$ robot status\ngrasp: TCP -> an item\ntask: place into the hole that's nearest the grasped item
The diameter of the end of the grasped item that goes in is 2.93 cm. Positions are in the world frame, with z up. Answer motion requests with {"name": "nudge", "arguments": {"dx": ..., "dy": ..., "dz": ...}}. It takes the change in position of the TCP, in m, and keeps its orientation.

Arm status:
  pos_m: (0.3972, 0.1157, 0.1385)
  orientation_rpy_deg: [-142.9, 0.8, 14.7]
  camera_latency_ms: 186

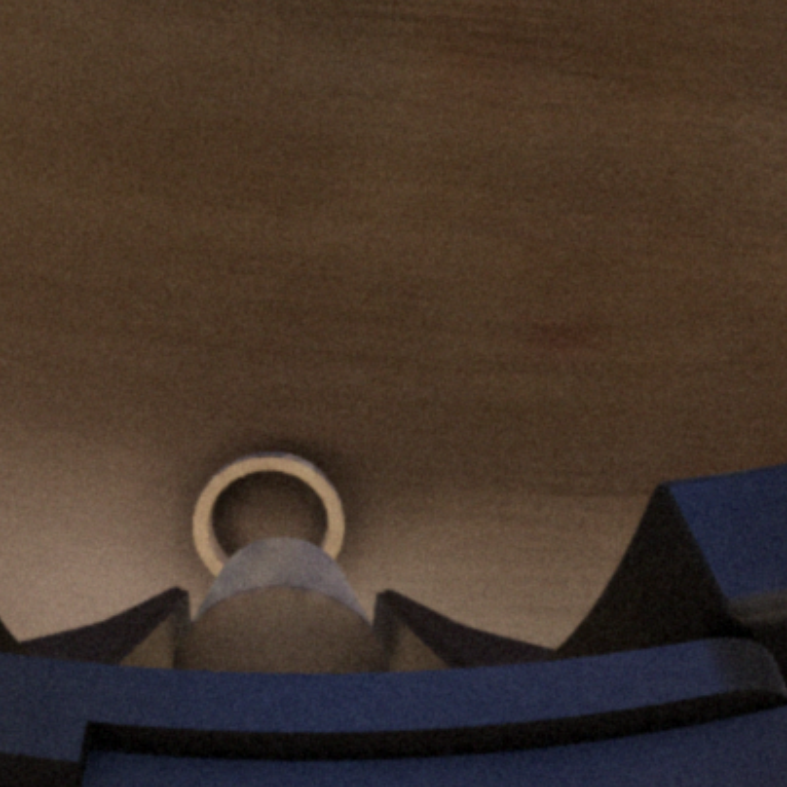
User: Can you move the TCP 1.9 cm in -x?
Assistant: {"name": "nudge", "arguments": {"dx": -0.0190, "dy": 0.0000, "dz": 0.0000}}
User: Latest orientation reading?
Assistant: [-142.9, 0.8, 14.7]
